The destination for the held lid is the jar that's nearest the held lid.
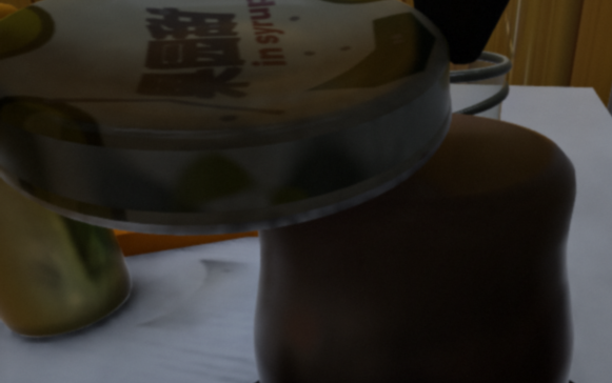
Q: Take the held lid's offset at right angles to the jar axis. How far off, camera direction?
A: 3.5 mm too close to the camera.
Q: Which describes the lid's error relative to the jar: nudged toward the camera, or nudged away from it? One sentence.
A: It's nudged toward the camera.
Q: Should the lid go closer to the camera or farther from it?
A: Farther
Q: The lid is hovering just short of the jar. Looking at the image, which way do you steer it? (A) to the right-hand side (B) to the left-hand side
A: A
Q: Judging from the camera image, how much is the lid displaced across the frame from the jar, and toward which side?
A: 24.6 mm toward the left
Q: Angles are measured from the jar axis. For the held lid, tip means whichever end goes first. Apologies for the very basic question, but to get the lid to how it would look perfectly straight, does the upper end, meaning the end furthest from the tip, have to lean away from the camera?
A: Yes
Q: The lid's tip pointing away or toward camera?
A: away
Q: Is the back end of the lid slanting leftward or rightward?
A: It slants rightward.
